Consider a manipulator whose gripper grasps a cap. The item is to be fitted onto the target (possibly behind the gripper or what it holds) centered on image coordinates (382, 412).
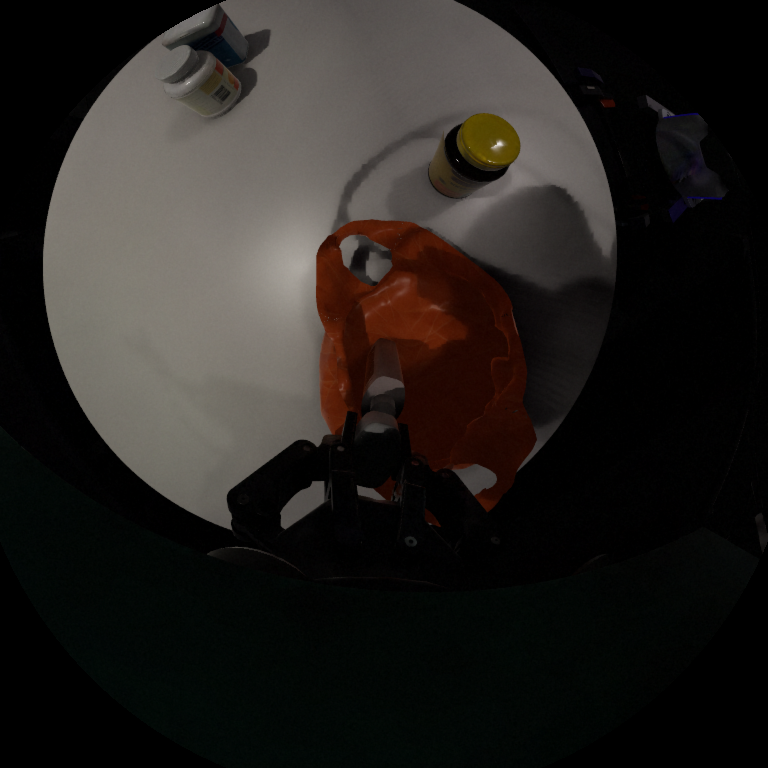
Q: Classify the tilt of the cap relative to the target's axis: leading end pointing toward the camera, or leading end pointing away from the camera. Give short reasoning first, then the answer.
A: If it were straight, the cap would be seen about 38° from end-on
It's seen about 27° from end-on
Its back end leans 38 - 27 = 11° toward the camera, so its leading end points away from the camera
=> away
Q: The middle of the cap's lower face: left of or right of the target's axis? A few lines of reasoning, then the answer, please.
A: Leading end at (373, 443), target at (382, 412)
Gap along the axis ≈ 21.0 mm
Pushed straight on, it lands at (373, 425)
Its miss has a component of 9.0 px left
Scale that way ≈ 1.39 px/mm
Offset = 9.0 / 1.39 = 6.5 mm
=> left
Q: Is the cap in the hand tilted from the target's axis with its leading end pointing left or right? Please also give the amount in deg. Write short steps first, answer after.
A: Leading end at (373, 443)
20 mm back along its center line: (374, 457)
If it were straight, that would be at (372, 462)
The difference has a component of 1.6 px right
At about 1.65 px/mm, that's 1.6 / 1.65 = 1.0 mm
Its back end leans asin(1.0 / 20) = 3° that way, so its leading end points left
=> 3 degrees left
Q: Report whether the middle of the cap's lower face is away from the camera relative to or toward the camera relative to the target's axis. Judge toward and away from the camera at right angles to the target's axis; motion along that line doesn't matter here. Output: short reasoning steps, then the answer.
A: Leading end at (373, 443), target at (382, 412)
Gap along the axis ≈ 21.0 mm
Pushed straight on, it lands at (373, 425)
Its miss has a component of 12.6 px away from the camera
Scale that way ≈ 1.17 px/mm
Offset = 12.6 / 1.17 = 10.8 mm
=> away
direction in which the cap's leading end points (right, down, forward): [-0.07, -0.25, 0.96]
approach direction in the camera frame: [-0.01, -0.44, 0.90]
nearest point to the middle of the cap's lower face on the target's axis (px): (383, 429)
